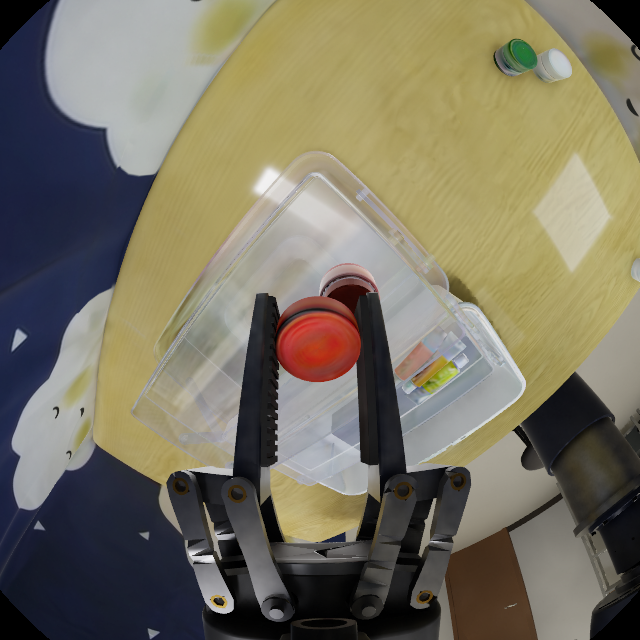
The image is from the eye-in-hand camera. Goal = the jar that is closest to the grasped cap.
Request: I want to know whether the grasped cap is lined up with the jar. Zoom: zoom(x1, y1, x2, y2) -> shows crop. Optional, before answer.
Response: zoom(200, 190, 420, 410)
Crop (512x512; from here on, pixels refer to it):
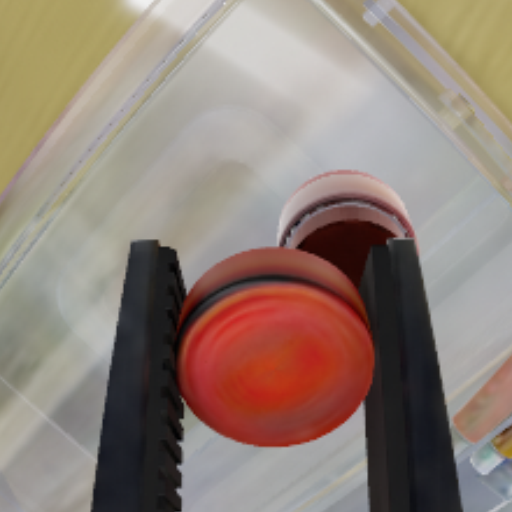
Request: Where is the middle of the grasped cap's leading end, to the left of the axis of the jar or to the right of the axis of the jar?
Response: Left
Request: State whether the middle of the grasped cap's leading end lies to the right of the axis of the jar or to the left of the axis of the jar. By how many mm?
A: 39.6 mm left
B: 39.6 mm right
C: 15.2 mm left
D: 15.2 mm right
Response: C
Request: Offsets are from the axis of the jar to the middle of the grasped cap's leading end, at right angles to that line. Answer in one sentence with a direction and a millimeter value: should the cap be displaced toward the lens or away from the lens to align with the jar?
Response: It should be displaced 2.2 mm away from the lens.
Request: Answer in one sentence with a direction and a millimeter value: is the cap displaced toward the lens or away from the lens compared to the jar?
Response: It is displaced 2.2 mm toward the lens.
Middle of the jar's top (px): [351, 281]
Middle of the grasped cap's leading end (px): [273, 334]
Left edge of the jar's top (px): [284, 283]
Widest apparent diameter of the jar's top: 132 px
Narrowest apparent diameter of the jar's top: 118 px
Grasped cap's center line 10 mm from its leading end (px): [274, 364]
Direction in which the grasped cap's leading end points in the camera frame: [-0.02, -0.45, 0.89]
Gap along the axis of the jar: 25.7 mm
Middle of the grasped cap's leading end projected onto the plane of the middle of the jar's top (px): [278, 273]
